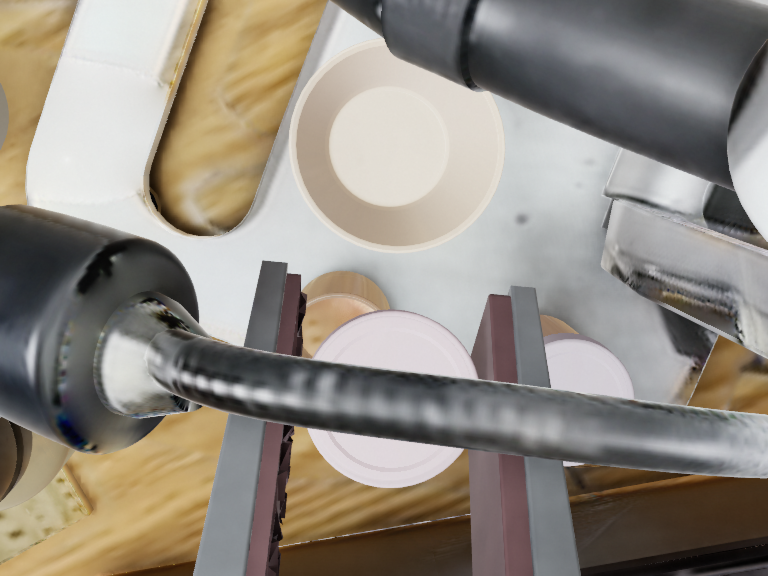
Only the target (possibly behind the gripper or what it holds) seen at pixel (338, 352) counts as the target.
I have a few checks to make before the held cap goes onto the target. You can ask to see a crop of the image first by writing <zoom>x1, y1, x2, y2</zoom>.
<zoom>210, 170, 610, 570</zoom>
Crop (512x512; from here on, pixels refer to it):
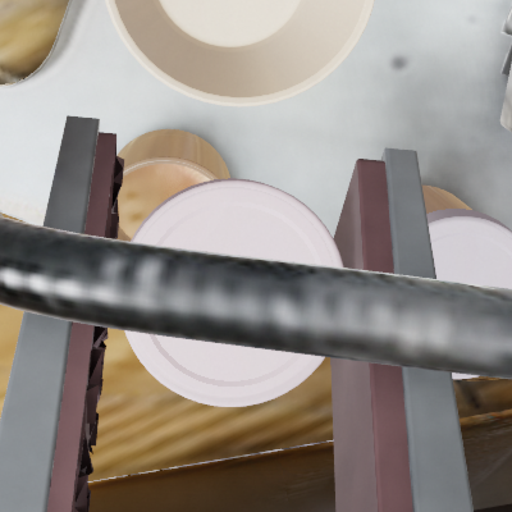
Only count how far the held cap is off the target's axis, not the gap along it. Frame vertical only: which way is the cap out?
Toward the top
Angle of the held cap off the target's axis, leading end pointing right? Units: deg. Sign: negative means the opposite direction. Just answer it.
-1
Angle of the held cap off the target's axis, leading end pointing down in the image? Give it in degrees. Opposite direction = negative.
9
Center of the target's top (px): x=164, y=233
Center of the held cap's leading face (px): x=229, y=288
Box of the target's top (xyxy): [86, 157, 241, 307]
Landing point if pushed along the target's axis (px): x=218, y=213
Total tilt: 10 deg
